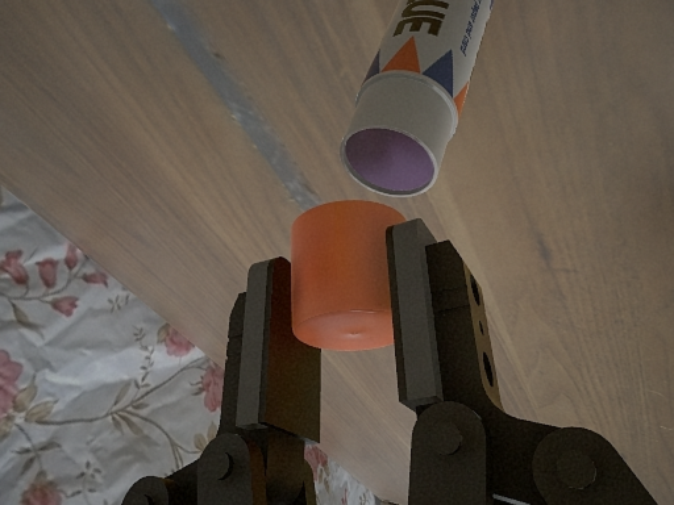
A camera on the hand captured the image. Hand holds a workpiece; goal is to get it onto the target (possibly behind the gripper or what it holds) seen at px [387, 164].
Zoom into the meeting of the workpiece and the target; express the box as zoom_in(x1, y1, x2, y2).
zoom_in(180, 0, 530, 350)
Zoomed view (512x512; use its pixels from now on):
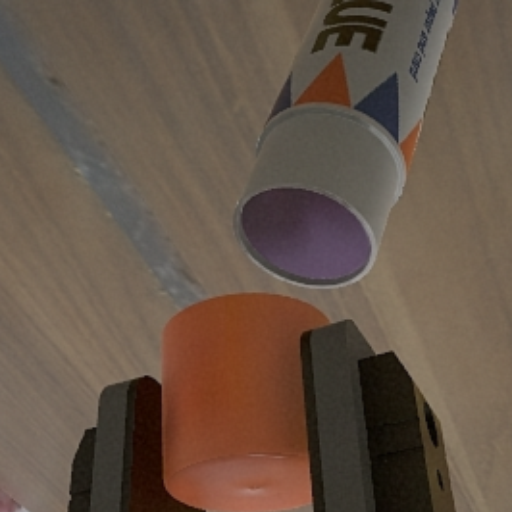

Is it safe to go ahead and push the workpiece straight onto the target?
Not yet. Tilt the workpiece's tail end 20.6 degrees left, pivoting on its leading end. Shift the workpiece 2.9 mm right and 3.7 mm towards the camera. Then slide it straight on.

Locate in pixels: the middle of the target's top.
(302, 240)

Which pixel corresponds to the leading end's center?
(246, 338)

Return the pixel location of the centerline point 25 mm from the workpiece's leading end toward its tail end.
(254, 488)

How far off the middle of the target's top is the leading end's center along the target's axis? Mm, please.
19.8 mm

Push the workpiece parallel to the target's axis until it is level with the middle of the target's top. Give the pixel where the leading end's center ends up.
(281, 247)
